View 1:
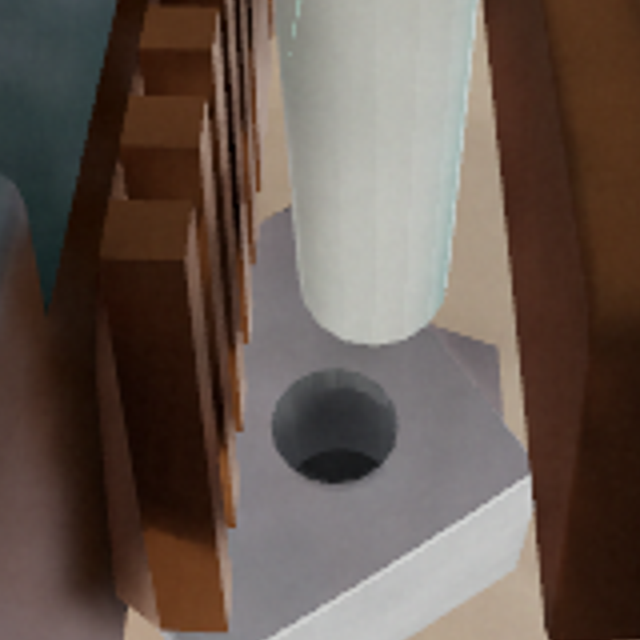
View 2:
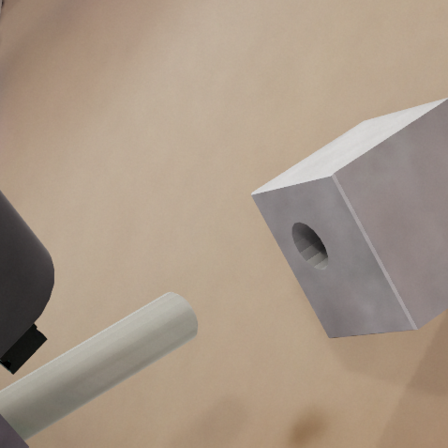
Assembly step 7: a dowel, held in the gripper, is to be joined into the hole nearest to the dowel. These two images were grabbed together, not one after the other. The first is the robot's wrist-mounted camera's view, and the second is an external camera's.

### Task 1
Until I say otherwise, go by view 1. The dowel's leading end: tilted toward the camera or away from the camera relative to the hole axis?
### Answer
away

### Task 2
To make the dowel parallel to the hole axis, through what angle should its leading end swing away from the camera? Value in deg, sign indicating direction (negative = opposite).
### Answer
-3

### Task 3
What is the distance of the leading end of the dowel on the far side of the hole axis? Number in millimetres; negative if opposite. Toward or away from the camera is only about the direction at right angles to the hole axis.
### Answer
-0.6

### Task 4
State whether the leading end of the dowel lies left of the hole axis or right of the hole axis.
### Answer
right

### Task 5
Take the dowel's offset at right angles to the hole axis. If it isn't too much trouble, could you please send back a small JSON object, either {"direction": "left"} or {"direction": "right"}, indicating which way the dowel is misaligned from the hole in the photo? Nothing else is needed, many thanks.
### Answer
{"direction": "right"}
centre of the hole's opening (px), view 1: [334, 425]
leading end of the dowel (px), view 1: [373, 282]
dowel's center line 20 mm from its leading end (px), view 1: [374, 156]
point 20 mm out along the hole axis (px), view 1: [328, 336]
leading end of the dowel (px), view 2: [184, 313]
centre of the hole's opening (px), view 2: [310, 246]
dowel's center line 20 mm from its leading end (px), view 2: [104, 360]
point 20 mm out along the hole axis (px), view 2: [236, 295]
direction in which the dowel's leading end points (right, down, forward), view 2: [0.75, -0.43, 0.50]
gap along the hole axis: 30.7 mm
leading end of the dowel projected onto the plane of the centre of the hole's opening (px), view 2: [298, 237]
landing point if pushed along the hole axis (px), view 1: [374, 429]
